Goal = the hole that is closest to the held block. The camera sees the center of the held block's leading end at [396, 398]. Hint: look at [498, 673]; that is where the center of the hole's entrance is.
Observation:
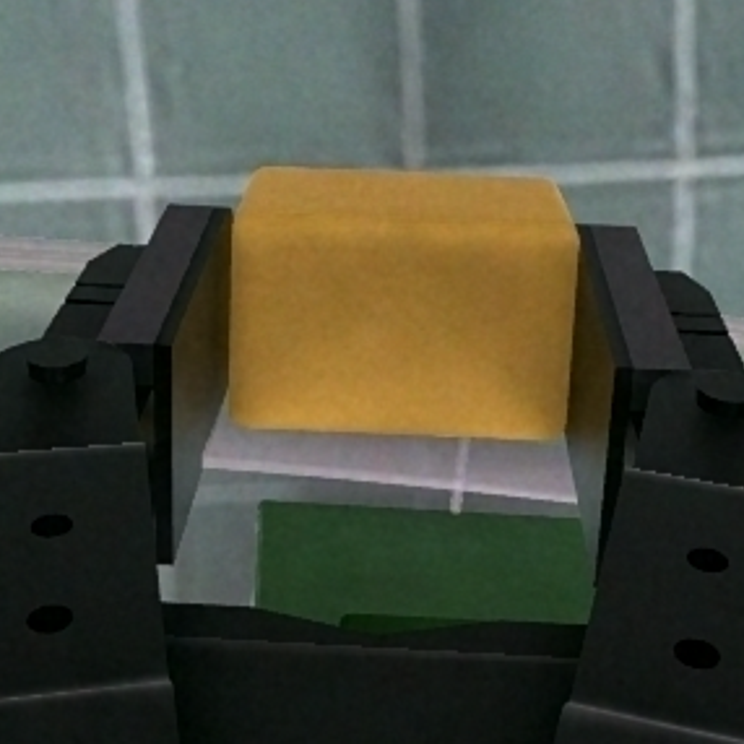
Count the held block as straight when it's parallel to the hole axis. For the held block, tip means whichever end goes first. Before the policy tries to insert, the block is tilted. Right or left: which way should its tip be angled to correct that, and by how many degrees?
Left, 3 degrees
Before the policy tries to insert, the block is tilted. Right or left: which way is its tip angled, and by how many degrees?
Right, 3 degrees
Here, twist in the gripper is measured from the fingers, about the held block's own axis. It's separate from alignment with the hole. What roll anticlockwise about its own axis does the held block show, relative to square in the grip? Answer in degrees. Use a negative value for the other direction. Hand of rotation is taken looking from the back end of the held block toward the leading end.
1
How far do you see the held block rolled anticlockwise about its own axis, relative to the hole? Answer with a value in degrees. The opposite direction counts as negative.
-4
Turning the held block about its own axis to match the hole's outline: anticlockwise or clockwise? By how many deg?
Anticlockwise, 4 deg
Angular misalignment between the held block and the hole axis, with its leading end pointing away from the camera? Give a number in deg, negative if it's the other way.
1
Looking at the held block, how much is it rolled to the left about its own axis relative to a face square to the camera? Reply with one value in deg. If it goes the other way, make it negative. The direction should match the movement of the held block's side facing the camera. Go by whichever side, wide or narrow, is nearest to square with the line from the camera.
-1
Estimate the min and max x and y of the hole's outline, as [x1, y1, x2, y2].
[338, 612, 679, 742]
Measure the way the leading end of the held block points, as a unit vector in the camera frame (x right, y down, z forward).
[-0.04, 0.98, 0.20]
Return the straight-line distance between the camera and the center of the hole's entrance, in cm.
18.0 cm
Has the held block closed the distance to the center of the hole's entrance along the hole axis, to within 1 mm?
No
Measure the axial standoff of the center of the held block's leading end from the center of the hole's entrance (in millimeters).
32.6 mm
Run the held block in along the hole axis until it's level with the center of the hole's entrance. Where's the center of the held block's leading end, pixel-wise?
[369, 659]
